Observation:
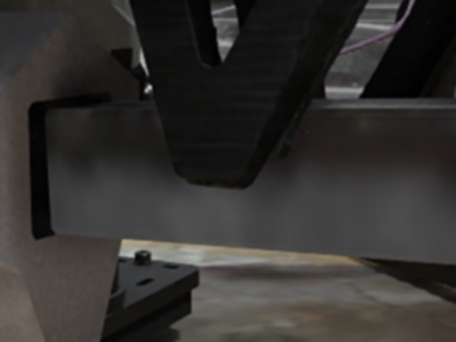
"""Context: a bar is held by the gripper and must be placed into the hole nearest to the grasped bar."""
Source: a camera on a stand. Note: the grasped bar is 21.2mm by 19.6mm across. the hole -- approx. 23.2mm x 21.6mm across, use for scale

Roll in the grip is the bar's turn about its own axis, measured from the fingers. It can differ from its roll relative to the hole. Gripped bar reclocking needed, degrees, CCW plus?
-21°

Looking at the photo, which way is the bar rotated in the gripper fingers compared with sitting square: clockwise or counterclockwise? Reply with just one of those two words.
counterclockwise

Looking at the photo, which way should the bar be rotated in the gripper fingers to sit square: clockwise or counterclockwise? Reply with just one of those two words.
clockwise

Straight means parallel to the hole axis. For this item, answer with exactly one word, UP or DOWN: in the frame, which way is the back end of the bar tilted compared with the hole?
UP

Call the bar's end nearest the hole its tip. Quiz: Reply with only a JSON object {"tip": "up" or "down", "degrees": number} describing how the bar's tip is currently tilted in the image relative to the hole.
{"tip": "down", "degrees": 2}

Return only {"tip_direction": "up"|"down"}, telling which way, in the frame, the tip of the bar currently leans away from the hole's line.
{"tip_direction": "down"}

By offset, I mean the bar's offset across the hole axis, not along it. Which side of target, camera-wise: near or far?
Far.

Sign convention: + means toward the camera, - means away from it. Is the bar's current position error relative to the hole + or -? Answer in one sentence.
The error is -.

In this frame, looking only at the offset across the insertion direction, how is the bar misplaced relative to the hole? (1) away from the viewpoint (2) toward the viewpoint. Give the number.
1

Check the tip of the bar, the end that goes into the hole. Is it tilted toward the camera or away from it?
Away from it
